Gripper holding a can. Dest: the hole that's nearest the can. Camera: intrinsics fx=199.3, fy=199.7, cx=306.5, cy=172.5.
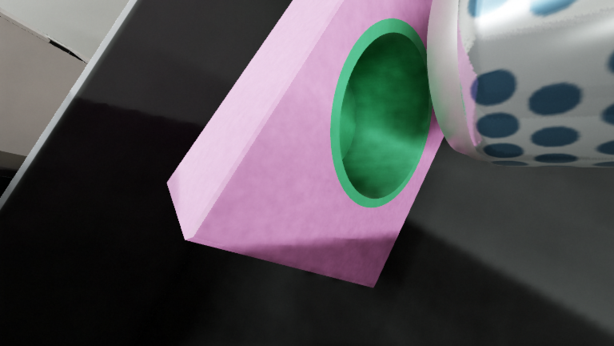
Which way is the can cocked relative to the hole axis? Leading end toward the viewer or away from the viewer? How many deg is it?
0°

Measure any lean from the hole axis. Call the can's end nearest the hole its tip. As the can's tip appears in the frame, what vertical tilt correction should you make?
Tip tilted up

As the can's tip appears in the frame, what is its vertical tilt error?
Tip tilted down

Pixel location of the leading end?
[461, 70]

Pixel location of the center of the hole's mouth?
[393, 124]

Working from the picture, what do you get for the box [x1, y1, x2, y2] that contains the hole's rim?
[339, 33, 428, 198]

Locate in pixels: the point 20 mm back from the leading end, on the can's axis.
[584, 33]

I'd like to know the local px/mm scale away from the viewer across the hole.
1.5

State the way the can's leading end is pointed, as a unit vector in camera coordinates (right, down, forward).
[-0.59, -0.04, 0.80]

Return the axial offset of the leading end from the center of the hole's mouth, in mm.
17 mm

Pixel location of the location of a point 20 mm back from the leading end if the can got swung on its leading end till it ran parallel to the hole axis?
[580, 53]

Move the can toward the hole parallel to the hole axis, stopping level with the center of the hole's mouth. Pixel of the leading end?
[401, 79]

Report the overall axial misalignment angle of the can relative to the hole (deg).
10°
